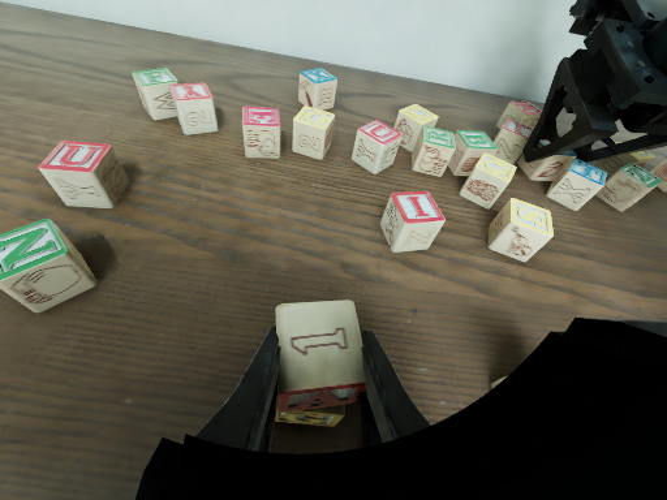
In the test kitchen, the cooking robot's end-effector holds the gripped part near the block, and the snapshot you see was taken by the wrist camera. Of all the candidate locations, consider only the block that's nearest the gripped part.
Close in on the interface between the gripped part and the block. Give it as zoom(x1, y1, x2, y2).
zoom(240, 280, 380, 420)
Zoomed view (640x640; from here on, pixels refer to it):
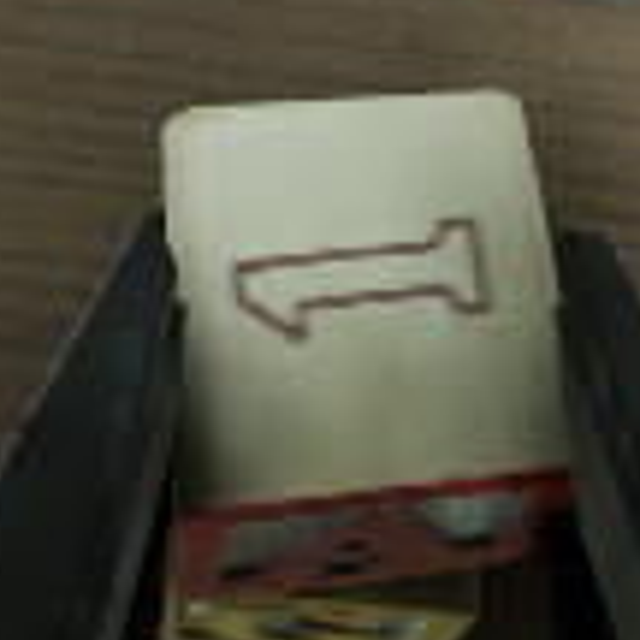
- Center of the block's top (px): [327, 415]
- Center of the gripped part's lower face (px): [334, 402]
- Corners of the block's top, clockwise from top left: [198, 239], [487, 273], [475, 618], [137, 584]
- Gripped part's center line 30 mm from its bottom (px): [371, 275]
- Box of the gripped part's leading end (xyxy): [169, 233, 516, 606]
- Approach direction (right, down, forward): [-0.14, 0.62, 0.77]
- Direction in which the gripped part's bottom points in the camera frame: [-0.15, 0.62, 0.77]
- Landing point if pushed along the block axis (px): [332, 408]
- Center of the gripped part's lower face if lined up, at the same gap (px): [329, 409]
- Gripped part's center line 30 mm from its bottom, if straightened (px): [370, 278]

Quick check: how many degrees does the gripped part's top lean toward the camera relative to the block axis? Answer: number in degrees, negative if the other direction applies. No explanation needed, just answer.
-1

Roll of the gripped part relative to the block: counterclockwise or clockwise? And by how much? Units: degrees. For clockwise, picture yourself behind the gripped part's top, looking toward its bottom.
Counterclockwise, 12 degrees

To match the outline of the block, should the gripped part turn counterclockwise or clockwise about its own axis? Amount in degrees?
Clockwise, 12 degrees

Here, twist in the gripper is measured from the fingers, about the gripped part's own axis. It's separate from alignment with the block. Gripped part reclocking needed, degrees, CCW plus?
-9°

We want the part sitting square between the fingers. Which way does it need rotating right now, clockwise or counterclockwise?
It needs rotating clockwise, by 9°.

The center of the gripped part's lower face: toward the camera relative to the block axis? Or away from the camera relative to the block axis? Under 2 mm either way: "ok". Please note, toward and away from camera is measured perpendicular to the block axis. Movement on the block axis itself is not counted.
ok
